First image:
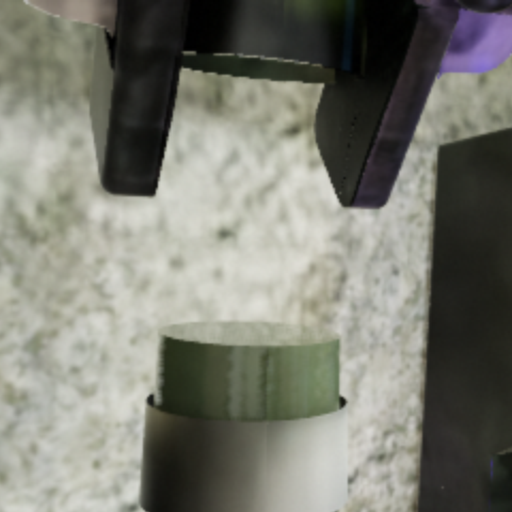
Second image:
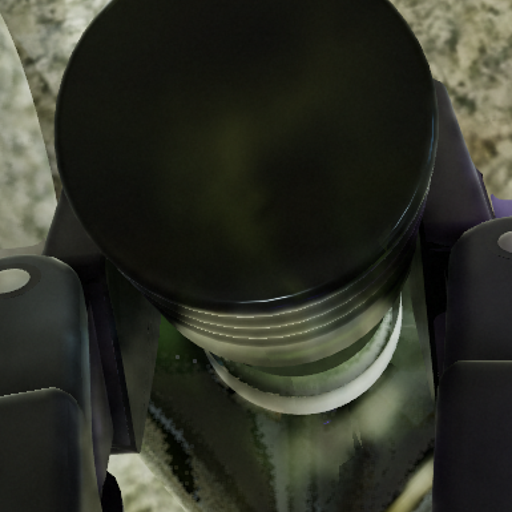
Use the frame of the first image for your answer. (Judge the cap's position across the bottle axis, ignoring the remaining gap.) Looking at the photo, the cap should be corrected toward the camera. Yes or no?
No
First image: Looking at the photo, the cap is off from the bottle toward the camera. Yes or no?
Yes
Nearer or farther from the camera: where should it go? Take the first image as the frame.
farther
